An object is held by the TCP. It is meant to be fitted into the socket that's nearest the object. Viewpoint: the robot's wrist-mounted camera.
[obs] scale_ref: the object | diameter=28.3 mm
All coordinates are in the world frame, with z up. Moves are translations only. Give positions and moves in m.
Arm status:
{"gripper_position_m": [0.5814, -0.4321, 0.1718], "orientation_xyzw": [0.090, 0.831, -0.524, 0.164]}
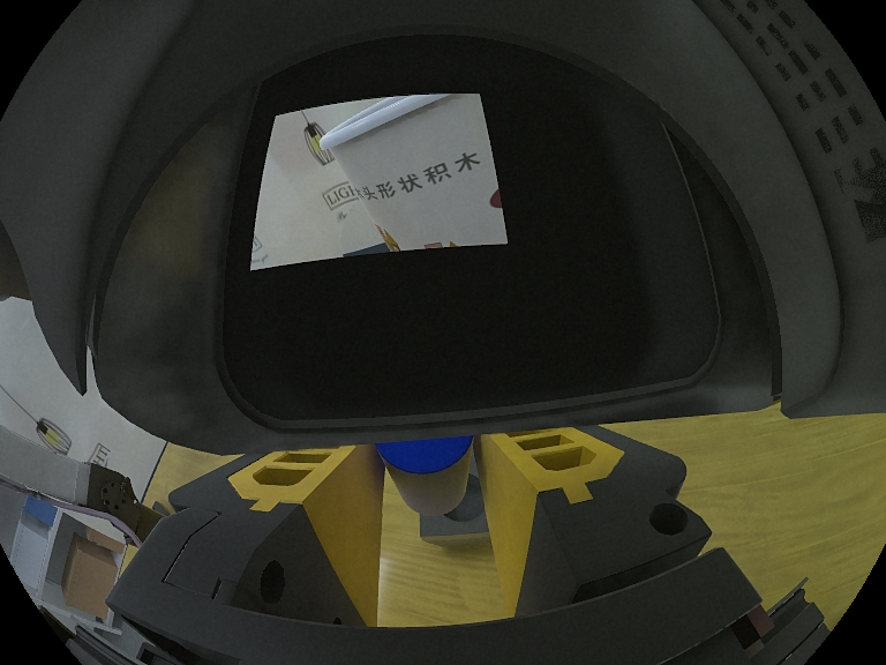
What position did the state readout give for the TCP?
[0.5814, -0.4321, 0.1718]
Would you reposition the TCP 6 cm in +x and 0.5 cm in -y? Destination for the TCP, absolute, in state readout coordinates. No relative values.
[0.6414, -0.4371, 0.1718]
